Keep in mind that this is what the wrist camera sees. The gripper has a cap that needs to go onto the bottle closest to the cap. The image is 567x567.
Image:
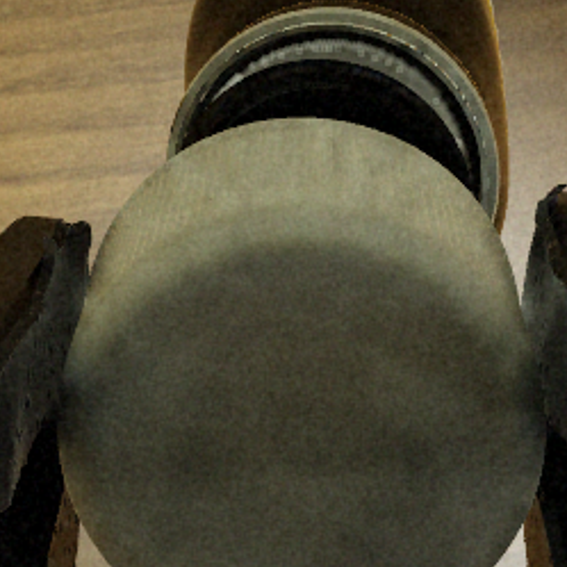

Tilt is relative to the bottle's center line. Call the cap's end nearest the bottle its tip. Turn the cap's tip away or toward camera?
away
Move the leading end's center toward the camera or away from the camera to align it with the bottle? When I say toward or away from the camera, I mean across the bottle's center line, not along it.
Toward
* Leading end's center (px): (301, 322)
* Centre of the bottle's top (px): (319, 212)
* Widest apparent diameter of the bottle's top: 312 px
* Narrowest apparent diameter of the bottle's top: 297 px
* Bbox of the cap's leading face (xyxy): [88, 117, 517, 515]
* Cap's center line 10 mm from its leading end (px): (301, 395)
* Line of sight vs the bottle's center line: 16°
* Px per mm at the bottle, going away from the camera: 12.4
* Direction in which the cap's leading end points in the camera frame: [0.01, -0.21, 0.98]
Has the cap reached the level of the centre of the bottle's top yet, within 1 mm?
No
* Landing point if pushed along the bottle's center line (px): (318, 259)
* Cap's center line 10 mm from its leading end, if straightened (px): (286, 379)
